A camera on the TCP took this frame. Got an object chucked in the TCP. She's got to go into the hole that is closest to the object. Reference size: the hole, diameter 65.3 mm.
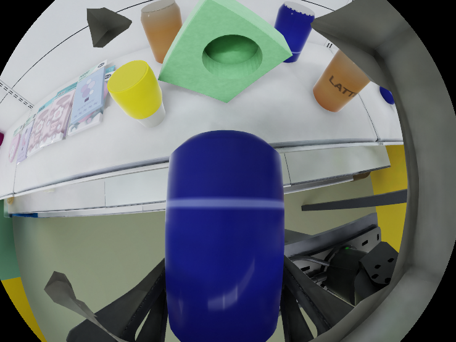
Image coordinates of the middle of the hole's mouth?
(232, 58)

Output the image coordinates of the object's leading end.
(225, 151)

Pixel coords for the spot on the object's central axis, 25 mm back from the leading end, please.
(225, 192)

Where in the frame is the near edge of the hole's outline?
(231, 34)

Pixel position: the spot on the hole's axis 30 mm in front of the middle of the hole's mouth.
(233, 76)

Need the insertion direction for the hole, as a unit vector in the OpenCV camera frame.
[-0.01, -0.98, 0.20]

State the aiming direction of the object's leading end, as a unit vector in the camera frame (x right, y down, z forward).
[0.01, -0.97, 0.23]

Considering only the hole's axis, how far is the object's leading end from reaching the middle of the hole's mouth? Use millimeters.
118.9 mm

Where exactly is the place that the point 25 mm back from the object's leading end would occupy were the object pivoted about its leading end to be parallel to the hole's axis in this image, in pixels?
(226, 192)

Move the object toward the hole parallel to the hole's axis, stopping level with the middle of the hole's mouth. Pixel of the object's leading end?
(222, 40)

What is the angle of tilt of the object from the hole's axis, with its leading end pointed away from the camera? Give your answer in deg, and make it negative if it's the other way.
2

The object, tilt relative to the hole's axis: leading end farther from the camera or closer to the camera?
Farther

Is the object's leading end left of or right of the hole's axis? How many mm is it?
8.8 mm left

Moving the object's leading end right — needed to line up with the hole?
Yes

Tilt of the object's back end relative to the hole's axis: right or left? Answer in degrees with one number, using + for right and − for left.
-1

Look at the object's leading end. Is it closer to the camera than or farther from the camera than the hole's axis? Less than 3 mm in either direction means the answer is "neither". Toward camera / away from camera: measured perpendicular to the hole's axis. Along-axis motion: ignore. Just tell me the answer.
Closer

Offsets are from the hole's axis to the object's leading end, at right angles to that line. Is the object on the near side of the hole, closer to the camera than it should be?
Yes
